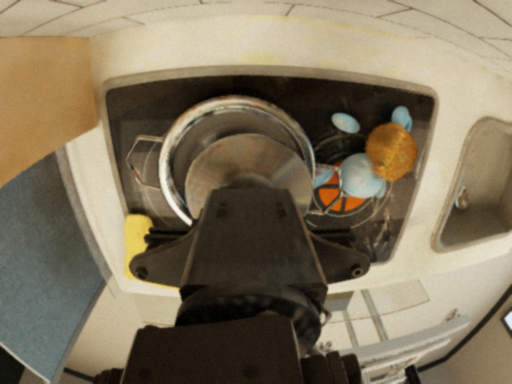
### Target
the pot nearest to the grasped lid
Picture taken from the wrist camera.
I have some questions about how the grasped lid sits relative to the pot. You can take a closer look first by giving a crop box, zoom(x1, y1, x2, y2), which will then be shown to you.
zoom(100, 60, 380, 340)
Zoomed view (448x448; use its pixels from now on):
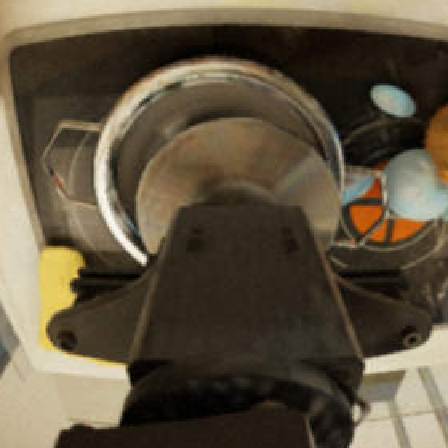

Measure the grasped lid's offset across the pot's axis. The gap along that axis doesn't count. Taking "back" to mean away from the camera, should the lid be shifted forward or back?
forward

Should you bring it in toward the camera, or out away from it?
In toward the camera

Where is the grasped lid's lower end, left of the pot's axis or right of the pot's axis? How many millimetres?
right, 9.0 mm

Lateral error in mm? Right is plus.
9.0 mm

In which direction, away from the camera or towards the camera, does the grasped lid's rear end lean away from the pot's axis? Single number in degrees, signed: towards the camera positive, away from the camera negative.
-1

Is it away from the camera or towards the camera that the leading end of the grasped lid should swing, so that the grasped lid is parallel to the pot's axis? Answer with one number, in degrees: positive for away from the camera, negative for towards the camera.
1
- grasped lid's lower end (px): (237, 218)
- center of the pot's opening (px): (215, 189)
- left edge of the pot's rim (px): (106, 186)
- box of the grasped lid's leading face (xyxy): [135, 118, 340, 296]
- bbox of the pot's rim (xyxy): [108, 77, 327, 277]
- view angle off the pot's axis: 26°
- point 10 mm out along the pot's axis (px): (214, 200)
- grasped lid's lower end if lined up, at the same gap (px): (215, 193)
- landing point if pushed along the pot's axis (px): (237, 214)
